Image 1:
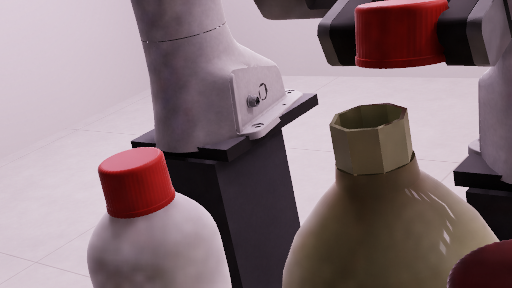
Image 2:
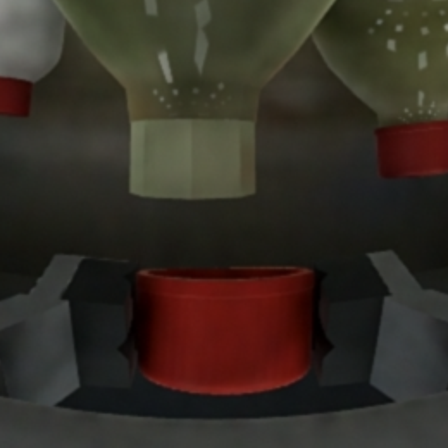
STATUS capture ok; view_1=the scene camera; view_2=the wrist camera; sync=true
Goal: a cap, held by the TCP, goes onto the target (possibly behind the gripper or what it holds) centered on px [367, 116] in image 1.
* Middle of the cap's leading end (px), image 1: (403, 61)
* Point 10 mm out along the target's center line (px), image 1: (363, 86)
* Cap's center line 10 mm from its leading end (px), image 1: (402, 30)
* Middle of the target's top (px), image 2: (191, 194)
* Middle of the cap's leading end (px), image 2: (225, 273)
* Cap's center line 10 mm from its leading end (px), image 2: (225, 326)
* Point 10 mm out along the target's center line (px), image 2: (191, 241)
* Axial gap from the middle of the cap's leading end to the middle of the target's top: 13.4 mm
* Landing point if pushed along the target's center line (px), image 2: (225, 200)
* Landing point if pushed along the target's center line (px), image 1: (408, 100)

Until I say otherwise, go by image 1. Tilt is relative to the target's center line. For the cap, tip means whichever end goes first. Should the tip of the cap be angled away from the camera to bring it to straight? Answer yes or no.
yes

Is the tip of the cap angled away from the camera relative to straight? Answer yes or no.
no

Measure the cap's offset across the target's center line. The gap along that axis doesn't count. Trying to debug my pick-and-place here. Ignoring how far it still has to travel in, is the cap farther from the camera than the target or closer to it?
Farther

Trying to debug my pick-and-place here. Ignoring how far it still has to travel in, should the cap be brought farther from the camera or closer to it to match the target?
Closer

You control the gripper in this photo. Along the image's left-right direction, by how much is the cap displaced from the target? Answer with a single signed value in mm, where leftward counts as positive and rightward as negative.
-13.7 mm

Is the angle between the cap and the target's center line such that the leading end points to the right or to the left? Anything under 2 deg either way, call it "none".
Left

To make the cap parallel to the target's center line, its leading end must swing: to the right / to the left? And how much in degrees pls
4 deg right
